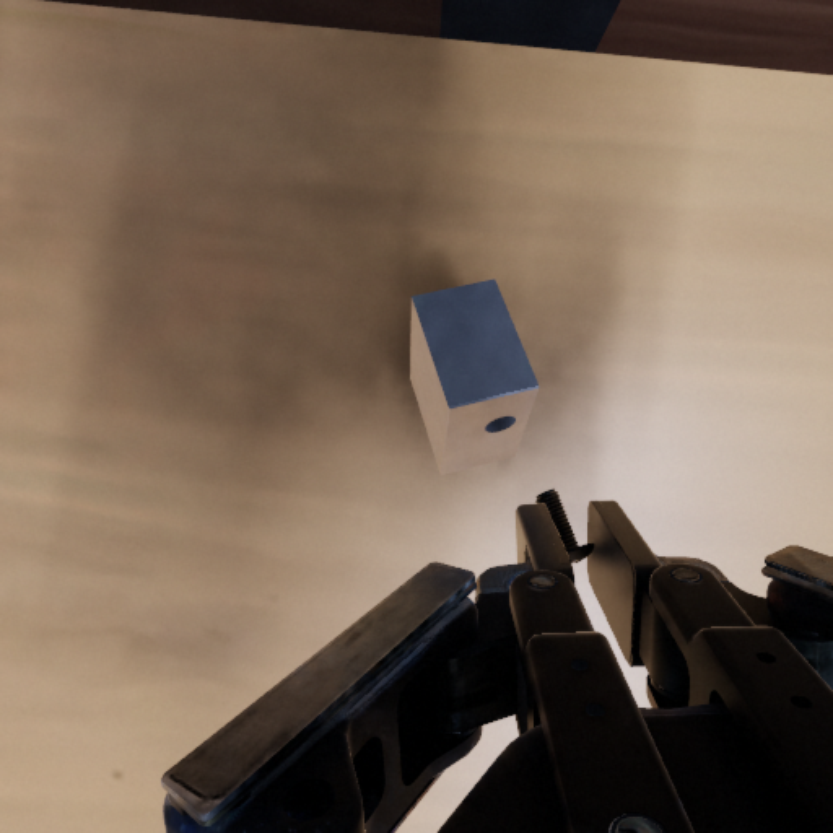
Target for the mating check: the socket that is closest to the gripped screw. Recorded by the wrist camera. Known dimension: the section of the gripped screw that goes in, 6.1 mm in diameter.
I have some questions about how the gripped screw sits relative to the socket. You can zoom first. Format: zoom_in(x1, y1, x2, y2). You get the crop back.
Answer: zoom_in(410, 350, 670, 610)
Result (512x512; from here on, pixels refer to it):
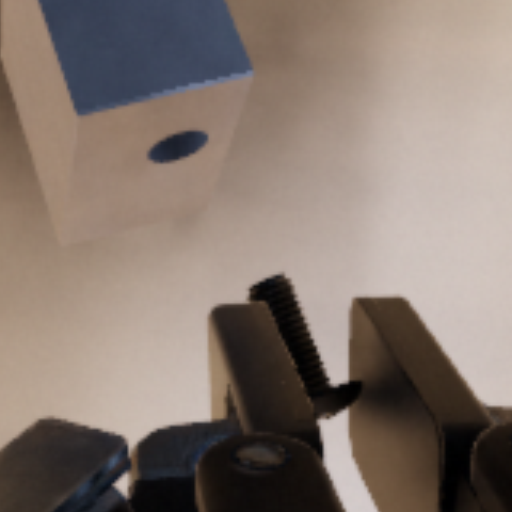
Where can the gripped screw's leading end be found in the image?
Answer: (265, 280)
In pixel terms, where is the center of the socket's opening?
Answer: (177, 146)
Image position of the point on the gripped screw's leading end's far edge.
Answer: (266, 284)
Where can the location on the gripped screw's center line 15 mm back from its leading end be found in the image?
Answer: (308, 393)
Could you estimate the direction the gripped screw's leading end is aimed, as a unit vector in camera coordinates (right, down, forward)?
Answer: [-0.30, -0.90, 0.31]
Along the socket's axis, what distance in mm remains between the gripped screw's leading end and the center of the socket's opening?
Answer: 20.8 mm
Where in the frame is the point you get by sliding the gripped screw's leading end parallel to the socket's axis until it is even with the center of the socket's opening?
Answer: (211, 141)
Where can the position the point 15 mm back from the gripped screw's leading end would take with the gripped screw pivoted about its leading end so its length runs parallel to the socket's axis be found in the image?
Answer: (308, 391)
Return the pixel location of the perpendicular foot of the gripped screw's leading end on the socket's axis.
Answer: (230, 287)
